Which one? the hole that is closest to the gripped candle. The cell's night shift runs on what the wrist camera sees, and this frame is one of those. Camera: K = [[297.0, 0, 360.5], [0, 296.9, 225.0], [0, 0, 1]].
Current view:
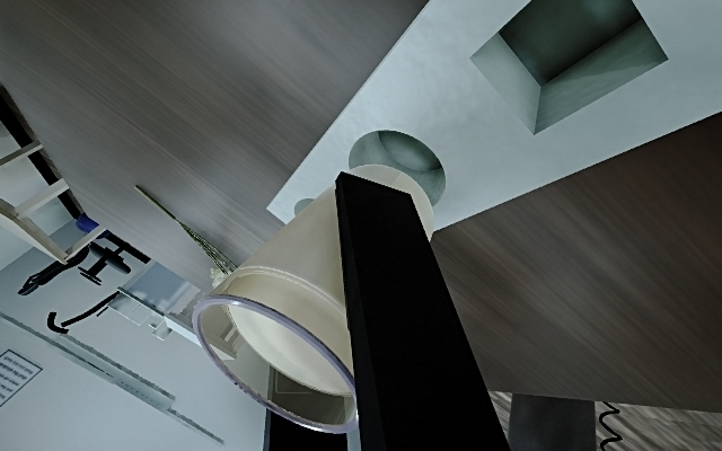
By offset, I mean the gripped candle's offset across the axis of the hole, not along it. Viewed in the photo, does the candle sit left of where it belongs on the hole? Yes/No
No
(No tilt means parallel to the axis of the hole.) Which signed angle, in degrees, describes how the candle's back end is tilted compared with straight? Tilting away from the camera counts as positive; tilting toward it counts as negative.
-15°
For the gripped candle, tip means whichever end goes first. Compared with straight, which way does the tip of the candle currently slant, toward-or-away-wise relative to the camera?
Away from the camera
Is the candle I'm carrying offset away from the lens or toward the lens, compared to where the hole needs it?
It's offset away from the lens.
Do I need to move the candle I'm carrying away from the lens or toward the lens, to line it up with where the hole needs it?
I need to move it toward the lens.
